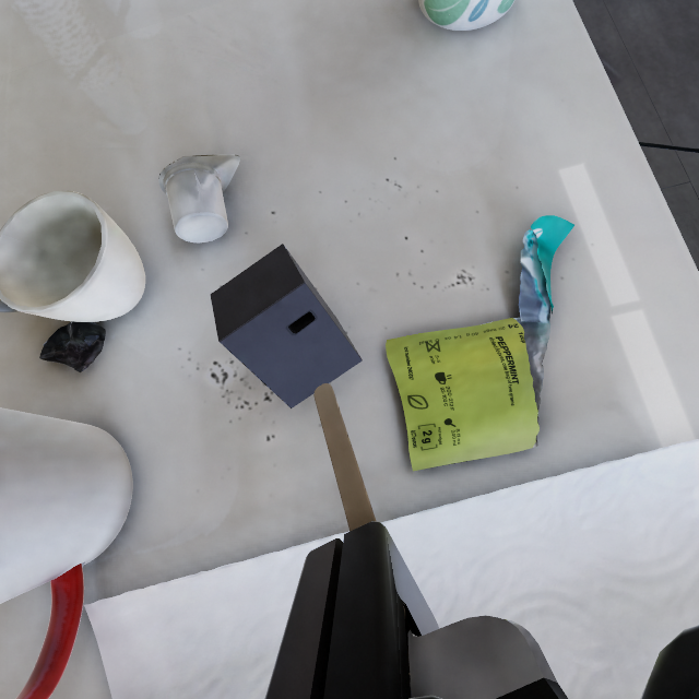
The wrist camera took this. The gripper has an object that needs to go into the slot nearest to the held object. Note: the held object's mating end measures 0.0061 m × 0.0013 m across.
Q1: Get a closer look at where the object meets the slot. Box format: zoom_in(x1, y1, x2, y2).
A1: zoom_in(220, 270, 460, 510)
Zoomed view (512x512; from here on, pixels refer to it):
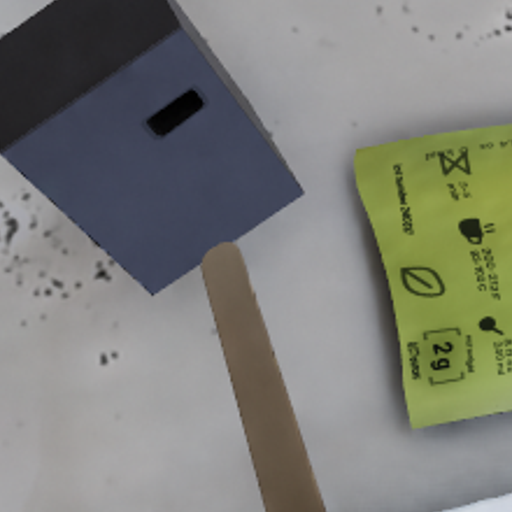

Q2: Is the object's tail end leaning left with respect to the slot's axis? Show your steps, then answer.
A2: Leading end at [217, 248]
30 mm back along its center line: [270, 431]
If it were straight, that would be at [297, 427]
The difference has a component of 26.5 px left
At about 9.42 px/mm, that's 26.5 / 9.42 = 2.8 mm
Its tail end leans asin(2.8 / 30) = 5° that way, so its leading end points right
So: Yes

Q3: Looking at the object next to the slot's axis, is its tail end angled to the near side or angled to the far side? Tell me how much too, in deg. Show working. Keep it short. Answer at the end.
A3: Leading end at [217, 248]
30 mm back along its center line: [270, 431]
If it were straight, that would be at [297, 427]
The difference has a component of 6.6 px to the near side
At about 5.36 px/mm, that's 6.6 / 5.36 = 1.2 mm
Its tail end leans asin(1.2 / 30) = 2° that way, so its leading end points to the far side
So: 2° to the near side

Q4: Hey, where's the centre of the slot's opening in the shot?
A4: [175, 113]

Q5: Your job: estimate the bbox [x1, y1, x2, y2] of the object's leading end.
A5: [198, 236, 236, 261]

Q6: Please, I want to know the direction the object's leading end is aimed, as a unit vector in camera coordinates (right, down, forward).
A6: [-0.24, -0.58, 0.78]

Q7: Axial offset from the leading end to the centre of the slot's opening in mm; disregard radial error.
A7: 32.7 mm

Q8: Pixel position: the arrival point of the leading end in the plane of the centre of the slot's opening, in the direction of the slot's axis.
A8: [159, 118]

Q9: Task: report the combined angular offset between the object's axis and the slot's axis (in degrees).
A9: 6
